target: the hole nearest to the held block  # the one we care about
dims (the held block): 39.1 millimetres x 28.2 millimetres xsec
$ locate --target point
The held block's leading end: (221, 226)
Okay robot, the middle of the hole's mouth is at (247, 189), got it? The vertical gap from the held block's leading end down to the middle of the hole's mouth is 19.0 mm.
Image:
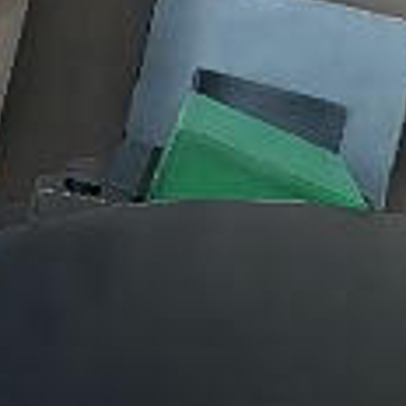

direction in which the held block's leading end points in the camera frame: [0.04, -0.03, 1.00]
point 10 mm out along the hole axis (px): (241, 201)
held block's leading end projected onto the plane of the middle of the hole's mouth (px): (234, 202)
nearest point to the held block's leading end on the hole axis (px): (235, 212)
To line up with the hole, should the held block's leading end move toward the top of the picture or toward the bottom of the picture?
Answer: up
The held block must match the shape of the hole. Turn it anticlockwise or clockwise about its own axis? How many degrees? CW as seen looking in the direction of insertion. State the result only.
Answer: anticlockwise, 10 degrees
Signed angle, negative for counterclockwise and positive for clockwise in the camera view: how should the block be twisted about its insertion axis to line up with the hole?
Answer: -10°
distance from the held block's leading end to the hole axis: 3.5 mm
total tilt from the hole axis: 7 degrees
